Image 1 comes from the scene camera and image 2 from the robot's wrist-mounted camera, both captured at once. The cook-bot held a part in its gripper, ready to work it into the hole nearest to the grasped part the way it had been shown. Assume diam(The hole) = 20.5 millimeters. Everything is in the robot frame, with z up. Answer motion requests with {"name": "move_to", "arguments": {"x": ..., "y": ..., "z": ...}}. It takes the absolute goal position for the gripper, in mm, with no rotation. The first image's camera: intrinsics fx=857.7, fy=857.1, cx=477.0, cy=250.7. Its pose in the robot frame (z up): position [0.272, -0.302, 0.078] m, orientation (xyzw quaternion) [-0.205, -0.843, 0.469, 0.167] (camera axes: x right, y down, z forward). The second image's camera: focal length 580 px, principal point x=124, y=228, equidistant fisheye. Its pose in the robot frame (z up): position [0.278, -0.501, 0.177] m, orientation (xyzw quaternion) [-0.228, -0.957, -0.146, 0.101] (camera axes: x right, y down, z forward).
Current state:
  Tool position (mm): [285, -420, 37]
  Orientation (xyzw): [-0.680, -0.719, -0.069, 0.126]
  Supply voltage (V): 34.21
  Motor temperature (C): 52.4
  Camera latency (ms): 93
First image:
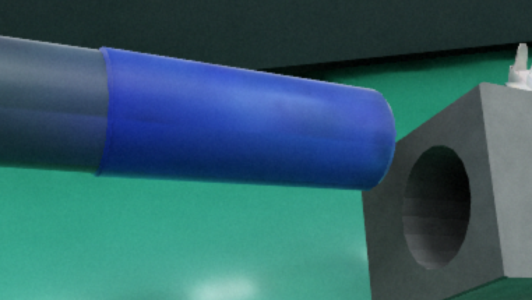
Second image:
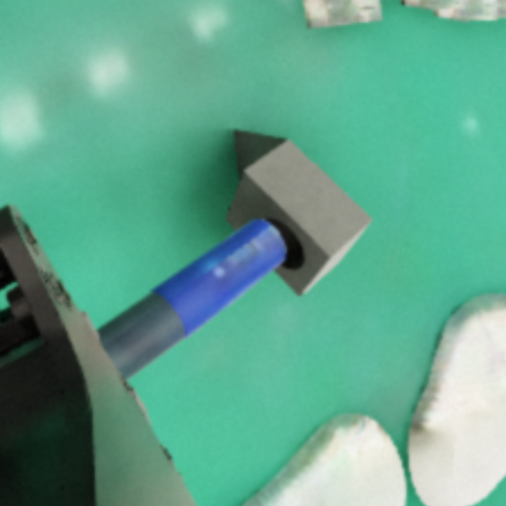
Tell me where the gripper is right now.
[285, -420, 37]
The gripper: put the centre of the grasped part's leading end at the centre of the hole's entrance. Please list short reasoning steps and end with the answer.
Now at [285, -420, 37]
Move by [-7, 9, -9]
x: 285 - 7 = 278
y: -420 + 9 = -411
z: 37 - 9 = 28
Answer: {"name": "move_to", "arguments": {"x": 278, "y": -411, "z": 28}}
